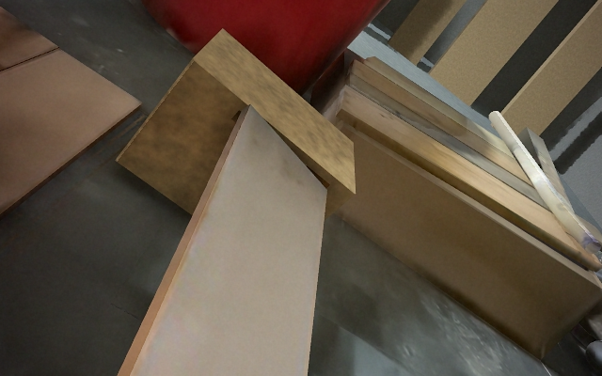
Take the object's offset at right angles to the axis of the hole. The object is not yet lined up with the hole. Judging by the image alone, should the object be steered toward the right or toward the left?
Toward the left

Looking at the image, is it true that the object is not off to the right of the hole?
No

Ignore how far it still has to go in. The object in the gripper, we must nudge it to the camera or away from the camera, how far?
Away from the camera, 3 mm.

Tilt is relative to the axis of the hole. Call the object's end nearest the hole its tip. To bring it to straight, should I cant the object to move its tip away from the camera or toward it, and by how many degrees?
Tip away from the camera, 3°

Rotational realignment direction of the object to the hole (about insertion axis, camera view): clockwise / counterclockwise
counterclockwise
